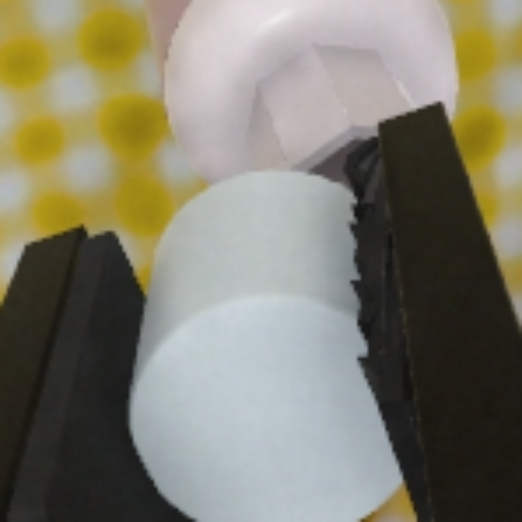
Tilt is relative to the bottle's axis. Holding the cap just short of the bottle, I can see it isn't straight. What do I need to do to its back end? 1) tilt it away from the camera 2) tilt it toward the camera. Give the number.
1
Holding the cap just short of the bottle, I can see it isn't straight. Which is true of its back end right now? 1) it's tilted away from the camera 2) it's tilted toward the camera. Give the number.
2
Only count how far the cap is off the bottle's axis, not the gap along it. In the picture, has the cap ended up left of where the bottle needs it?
Yes
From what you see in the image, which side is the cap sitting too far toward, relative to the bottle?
The left
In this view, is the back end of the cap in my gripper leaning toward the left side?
Yes
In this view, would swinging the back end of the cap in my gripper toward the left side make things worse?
Yes
